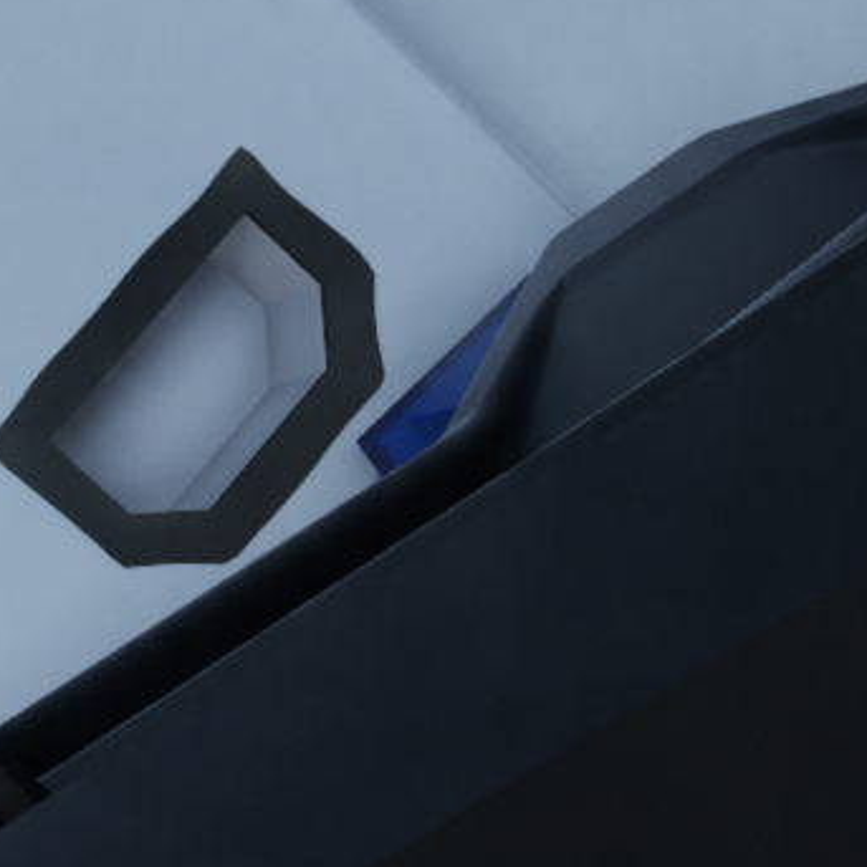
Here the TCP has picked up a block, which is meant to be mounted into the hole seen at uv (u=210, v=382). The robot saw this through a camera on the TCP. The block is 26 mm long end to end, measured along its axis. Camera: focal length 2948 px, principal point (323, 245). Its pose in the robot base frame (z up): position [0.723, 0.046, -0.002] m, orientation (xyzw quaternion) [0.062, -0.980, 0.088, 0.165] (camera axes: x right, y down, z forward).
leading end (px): (482, 407)
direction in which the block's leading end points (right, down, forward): [-0.52, 0.16, 0.84]
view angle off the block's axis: 35°
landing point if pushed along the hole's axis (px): (455, 414)

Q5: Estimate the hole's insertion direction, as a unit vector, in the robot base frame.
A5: [0.00, 0.00, -1.00]

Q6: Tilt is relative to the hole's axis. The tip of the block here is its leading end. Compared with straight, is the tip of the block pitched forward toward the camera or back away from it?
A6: The tip is pitched forward toward the camera.

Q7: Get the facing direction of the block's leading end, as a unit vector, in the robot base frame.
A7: [0.20, 0.04, -0.98]

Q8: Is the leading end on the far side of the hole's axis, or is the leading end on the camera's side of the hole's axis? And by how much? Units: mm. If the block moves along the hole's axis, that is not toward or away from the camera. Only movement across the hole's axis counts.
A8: far side, 14 mm

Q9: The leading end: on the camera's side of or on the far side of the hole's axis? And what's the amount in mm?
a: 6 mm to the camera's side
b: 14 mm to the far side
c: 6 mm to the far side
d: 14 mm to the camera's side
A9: b

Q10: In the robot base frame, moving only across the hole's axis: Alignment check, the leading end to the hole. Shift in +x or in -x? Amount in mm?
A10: +x, 15 mm

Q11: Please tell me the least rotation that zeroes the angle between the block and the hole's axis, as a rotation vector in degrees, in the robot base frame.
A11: [-2, 11, 0]
